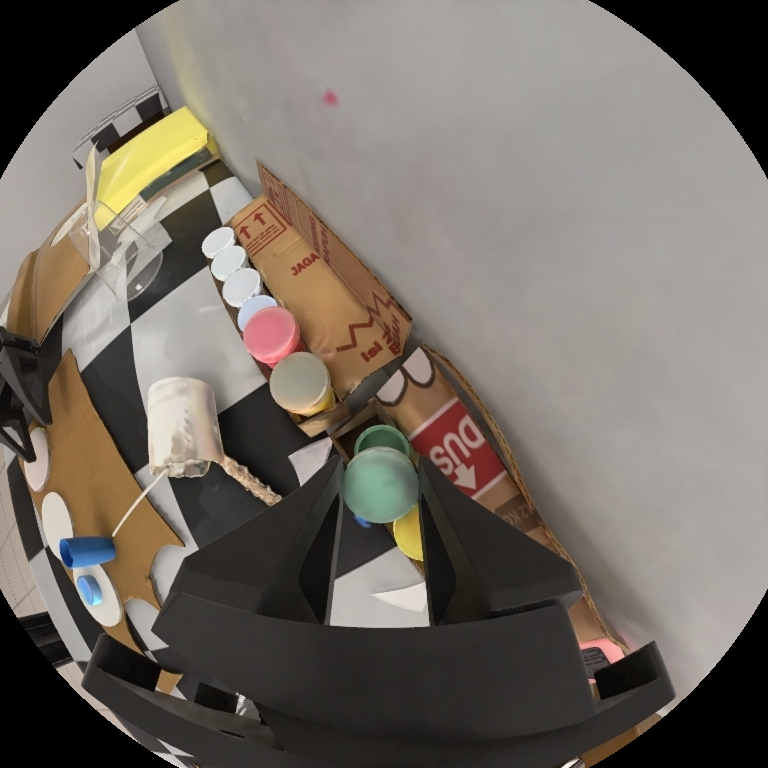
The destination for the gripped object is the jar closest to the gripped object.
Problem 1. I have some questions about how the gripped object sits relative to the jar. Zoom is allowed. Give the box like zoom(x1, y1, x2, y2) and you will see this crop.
zoom(300, 360, 510, 570)
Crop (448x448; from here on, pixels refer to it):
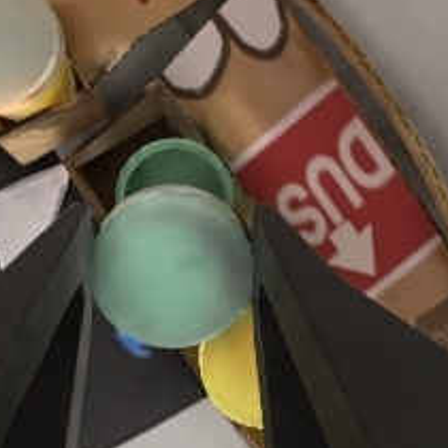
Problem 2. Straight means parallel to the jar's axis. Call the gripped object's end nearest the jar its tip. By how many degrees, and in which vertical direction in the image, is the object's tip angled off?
14.4° up
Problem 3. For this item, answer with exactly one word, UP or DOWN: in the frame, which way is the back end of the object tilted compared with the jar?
DOWN
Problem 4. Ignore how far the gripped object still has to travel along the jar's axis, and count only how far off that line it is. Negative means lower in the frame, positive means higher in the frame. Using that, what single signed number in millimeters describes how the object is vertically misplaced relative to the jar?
-14 mm
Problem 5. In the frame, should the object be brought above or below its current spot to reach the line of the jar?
Above
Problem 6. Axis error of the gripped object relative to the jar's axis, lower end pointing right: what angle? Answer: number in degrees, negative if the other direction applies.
-0.1
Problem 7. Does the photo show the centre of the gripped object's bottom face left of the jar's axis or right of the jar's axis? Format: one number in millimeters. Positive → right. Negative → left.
0
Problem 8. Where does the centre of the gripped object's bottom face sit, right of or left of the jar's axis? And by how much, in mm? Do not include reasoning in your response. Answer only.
0 mm
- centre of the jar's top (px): (174, 196)
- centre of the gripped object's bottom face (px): (172, 260)
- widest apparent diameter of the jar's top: 118 px
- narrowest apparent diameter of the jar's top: 116 px
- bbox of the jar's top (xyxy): [115, 138, 233, 254]
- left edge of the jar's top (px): (115, 195)
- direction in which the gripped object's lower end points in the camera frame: [0.00, 0.04, 1.00]
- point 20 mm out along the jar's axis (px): (174, 188)
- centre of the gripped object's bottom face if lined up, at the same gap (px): (174, 192)
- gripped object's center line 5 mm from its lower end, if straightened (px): (172, 261)
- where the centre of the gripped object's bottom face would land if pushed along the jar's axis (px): (172, 258)
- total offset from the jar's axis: 14 mm
